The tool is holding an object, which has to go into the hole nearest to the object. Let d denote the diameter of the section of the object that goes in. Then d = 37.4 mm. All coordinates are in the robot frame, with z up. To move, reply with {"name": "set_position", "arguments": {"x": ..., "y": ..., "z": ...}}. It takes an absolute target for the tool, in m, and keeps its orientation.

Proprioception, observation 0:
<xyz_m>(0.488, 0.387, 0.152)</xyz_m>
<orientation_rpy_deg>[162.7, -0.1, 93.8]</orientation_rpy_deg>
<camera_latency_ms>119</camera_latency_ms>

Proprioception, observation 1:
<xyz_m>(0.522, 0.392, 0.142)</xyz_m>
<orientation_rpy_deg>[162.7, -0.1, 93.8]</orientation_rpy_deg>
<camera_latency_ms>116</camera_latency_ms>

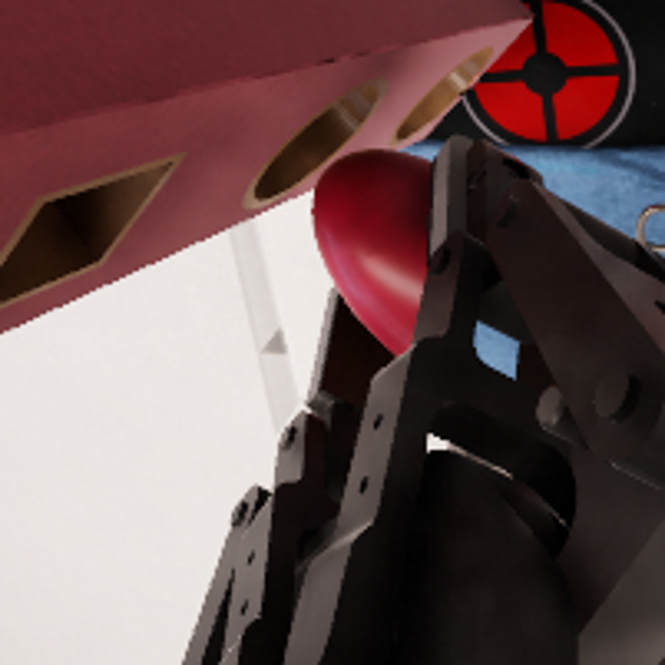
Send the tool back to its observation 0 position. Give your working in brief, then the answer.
Now at (0.522, 0.392, 0.142)
Move by (-0.034, -0.005, 0.010)
x: 0.522 - 0.034 = 0.488
y: 0.392 - 0.005 = 0.387
z: 0.142 + 0.010 = 0.152
=> {"name": "set_position", "arguments": {"x": 0.488, "y": 0.387, "z": 0.152}}
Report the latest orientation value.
[162.7, -0.1, 93.8]
